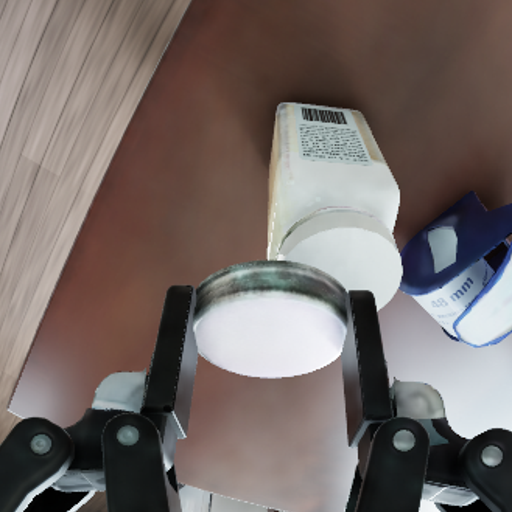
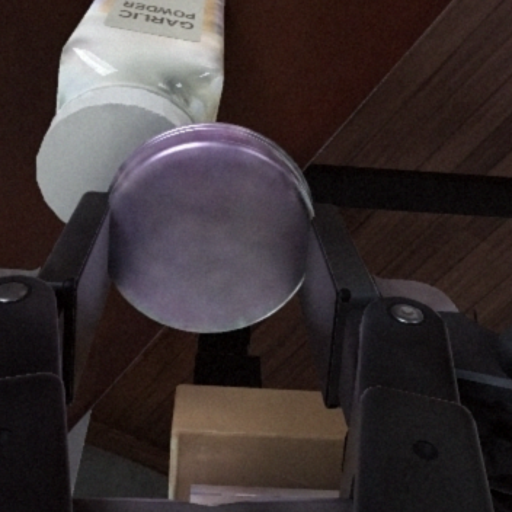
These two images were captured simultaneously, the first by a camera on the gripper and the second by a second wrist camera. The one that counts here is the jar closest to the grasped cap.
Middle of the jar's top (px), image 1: (340, 280)
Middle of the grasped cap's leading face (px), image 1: (270, 310)
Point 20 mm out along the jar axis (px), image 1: (348, 325)
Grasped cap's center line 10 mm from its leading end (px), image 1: (269, 340)
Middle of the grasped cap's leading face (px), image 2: (209, 219)
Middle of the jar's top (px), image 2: (120, 177)
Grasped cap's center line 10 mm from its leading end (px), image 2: (209, 241)
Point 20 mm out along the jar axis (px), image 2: (104, 232)
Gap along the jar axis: 13.5 mm
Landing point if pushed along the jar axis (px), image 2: (211, 183)
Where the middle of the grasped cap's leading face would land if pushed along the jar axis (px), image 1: (271, 280)
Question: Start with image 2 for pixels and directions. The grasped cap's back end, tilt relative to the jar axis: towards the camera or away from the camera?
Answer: Towards
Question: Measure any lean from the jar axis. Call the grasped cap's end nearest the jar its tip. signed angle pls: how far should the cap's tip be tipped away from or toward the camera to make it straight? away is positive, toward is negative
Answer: -11°
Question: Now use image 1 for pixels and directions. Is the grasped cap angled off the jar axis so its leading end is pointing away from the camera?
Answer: No
